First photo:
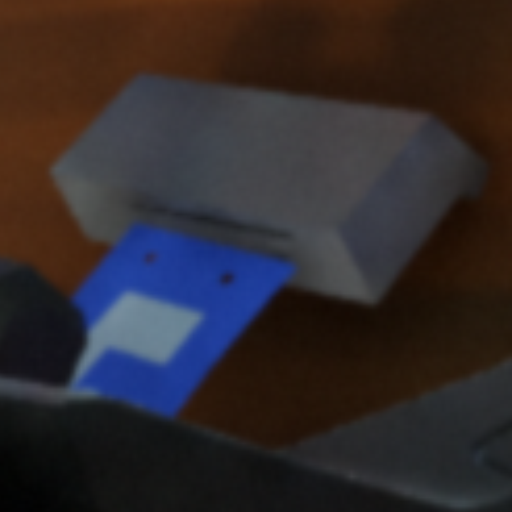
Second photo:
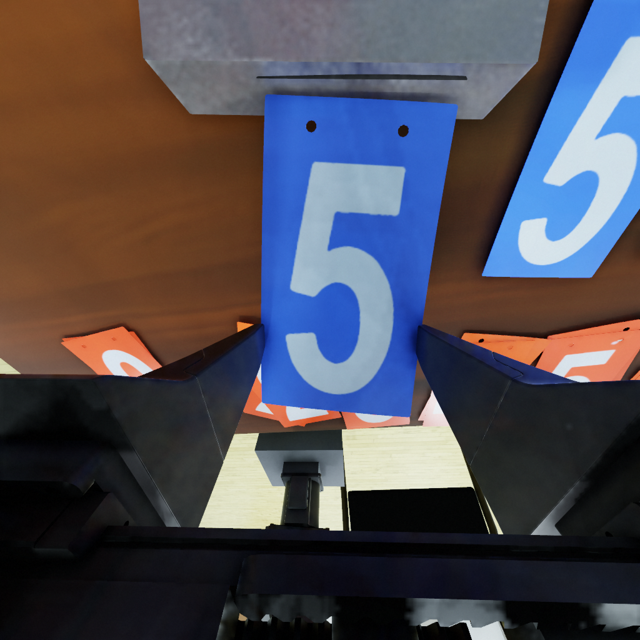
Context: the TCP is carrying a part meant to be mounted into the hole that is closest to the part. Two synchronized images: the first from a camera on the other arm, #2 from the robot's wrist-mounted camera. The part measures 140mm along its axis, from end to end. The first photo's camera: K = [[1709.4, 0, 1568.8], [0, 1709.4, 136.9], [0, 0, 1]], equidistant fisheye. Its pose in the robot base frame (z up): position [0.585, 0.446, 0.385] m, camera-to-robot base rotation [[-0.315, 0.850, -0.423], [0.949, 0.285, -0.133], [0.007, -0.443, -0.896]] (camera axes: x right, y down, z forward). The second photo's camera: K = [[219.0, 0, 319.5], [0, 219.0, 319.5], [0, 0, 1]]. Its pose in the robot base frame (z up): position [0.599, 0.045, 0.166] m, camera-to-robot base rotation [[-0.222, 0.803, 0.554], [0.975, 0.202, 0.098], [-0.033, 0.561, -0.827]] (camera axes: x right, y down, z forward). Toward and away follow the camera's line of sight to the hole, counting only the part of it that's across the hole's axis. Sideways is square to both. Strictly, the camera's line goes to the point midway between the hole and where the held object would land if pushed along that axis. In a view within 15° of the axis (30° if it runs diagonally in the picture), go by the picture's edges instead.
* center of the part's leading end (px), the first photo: [211, 240]
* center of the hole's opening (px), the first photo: [206, 219]
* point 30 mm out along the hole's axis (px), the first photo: [145, 293]
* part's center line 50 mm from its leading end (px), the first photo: [109, 368]
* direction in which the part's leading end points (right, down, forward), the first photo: [0.13, -0.63, 0.76]
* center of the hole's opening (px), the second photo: [360, 76]
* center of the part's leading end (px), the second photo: [359, 96]
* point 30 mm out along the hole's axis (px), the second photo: [354, 165]
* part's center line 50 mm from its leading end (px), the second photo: [349, 227]
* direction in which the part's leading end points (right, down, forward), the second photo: [0.06, -0.98, -0.18]
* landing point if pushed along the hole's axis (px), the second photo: [360, 89]
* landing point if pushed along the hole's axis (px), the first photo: [216, 234]
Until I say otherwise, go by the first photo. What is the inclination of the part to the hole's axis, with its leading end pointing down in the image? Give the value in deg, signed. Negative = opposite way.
0
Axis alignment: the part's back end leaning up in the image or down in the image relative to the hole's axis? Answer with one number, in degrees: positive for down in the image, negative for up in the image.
0
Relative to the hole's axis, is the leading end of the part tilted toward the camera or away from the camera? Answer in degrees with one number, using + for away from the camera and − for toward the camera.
-1
